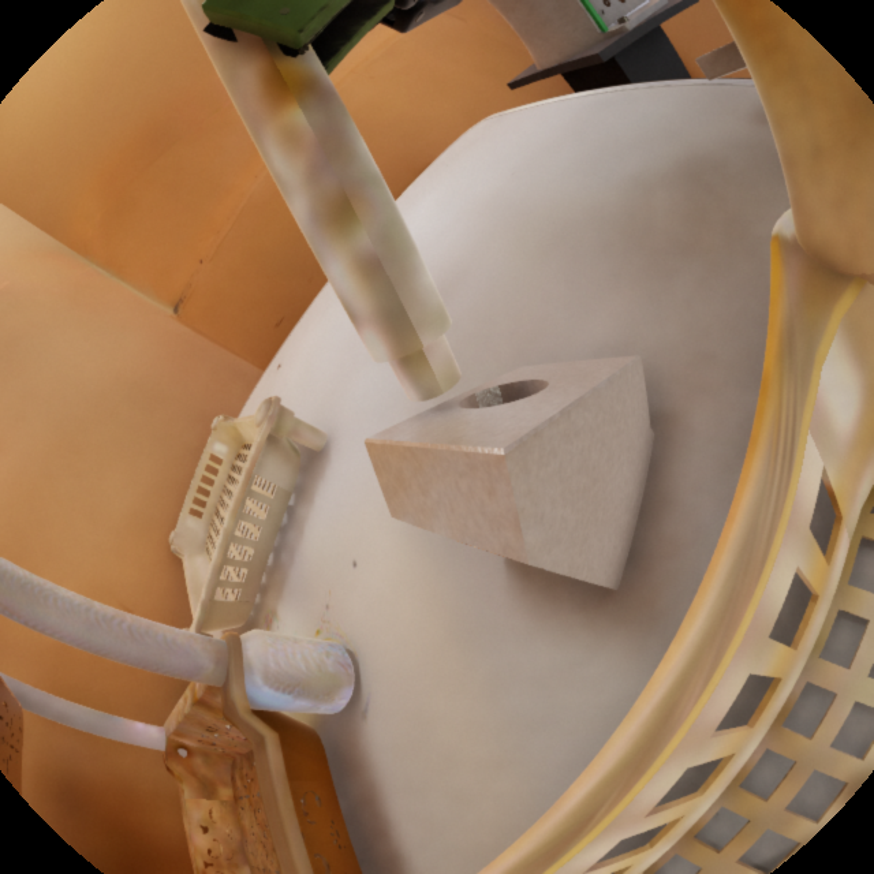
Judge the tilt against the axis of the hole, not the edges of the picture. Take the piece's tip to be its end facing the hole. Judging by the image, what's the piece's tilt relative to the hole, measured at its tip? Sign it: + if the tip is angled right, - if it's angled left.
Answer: 8.1°
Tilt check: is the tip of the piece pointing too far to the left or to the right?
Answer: right
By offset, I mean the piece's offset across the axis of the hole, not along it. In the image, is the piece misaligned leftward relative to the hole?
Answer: Yes
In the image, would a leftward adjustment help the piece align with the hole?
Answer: No
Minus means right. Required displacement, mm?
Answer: -14.1 mm
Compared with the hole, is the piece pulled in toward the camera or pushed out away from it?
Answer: Pushed out
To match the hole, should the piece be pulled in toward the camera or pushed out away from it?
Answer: Pulled in
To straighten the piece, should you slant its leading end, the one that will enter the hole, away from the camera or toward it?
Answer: toward
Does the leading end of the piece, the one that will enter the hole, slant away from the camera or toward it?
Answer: away
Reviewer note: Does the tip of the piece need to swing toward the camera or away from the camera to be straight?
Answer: The tip needs to swing 15.7° toward the camera.
